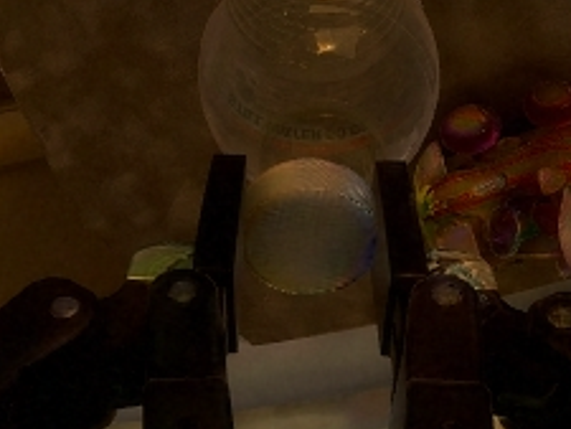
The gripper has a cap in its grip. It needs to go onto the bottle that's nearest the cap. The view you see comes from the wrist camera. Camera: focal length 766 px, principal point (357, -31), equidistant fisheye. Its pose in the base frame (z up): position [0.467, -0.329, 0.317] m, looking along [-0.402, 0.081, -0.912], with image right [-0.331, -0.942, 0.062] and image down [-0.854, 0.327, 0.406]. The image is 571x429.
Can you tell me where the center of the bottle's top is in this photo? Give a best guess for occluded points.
(322, 190)
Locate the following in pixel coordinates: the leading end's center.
(308, 214)
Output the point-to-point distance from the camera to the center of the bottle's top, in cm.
16.9 cm
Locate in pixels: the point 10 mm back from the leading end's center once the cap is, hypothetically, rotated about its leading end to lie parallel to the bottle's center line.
(309, 248)
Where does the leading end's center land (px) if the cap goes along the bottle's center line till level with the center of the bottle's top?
(308, 191)
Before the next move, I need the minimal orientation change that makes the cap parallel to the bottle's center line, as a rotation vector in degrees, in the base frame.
[-2, -4, 0]
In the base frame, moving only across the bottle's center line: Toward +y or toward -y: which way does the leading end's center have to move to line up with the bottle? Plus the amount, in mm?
3.0 mm -y
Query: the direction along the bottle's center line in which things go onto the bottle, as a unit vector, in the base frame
[0.00, 0.00, -1.00]
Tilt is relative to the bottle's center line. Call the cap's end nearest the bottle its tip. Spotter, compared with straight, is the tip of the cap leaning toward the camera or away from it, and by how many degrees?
Away from the camera, 4.0°
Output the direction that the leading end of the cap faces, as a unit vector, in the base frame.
[-0.06, 0.03, -1.00]
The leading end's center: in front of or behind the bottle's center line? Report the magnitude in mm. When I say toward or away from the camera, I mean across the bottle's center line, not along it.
0.1 mm behind
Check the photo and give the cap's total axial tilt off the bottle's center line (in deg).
4.1
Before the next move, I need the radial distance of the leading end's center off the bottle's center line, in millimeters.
3.1
